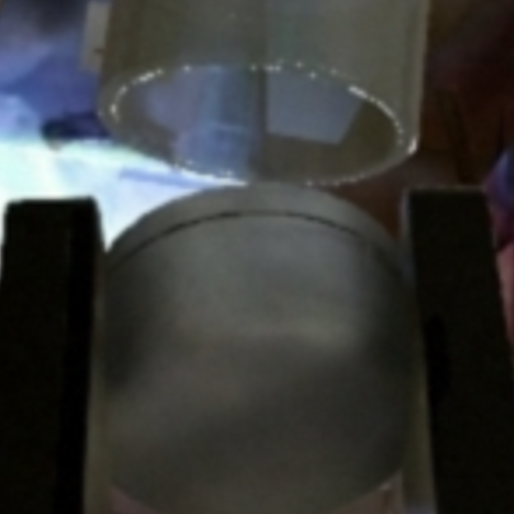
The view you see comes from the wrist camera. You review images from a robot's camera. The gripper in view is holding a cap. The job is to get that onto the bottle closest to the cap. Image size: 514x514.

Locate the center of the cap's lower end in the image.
(250, 294)

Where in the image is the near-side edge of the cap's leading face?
(255, 177)

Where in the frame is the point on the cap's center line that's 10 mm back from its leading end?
(255, 385)

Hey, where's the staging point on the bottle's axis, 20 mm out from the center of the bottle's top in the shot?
(228, 369)

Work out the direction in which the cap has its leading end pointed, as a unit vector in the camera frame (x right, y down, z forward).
[-0.10, -0.65, 0.75]

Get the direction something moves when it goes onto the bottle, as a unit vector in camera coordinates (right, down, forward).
[0.08, -0.91, 0.40]

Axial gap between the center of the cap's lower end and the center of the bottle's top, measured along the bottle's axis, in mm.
10.4 mm

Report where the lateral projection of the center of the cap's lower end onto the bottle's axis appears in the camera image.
(242, 250)

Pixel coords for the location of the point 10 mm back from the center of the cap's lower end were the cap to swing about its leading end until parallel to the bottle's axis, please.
(237, 411)

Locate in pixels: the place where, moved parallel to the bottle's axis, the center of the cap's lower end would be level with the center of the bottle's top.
(264, 178)

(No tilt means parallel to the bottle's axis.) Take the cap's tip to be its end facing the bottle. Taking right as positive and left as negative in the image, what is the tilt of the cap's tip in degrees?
-7°

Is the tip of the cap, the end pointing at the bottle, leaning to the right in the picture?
No

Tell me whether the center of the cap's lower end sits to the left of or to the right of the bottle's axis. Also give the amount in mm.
1.1 mm right

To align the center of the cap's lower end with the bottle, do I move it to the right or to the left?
left

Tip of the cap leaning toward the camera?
No

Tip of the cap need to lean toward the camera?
Yes

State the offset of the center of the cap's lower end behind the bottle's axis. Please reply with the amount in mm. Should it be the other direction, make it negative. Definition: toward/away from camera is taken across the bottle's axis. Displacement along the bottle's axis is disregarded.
+11.0

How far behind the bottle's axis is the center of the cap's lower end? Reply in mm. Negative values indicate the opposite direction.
+11.0
